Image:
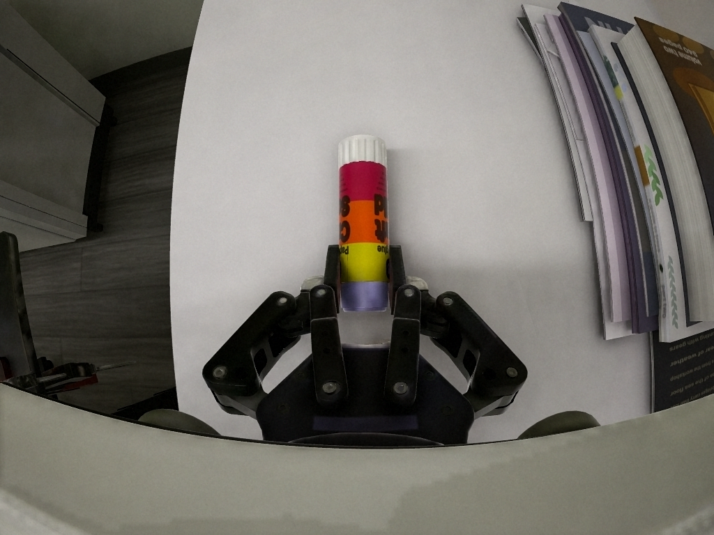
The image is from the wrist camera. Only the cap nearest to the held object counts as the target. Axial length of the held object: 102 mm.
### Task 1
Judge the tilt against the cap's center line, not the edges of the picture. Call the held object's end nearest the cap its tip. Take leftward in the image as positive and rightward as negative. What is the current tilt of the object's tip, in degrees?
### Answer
11°
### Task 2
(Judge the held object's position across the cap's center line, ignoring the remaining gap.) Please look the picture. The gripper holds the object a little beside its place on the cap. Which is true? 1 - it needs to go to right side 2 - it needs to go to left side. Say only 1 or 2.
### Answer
1
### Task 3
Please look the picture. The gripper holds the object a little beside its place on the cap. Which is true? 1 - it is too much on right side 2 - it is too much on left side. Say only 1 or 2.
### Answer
2
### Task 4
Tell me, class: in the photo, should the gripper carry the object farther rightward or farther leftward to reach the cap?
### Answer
It should carry it farther rightward.
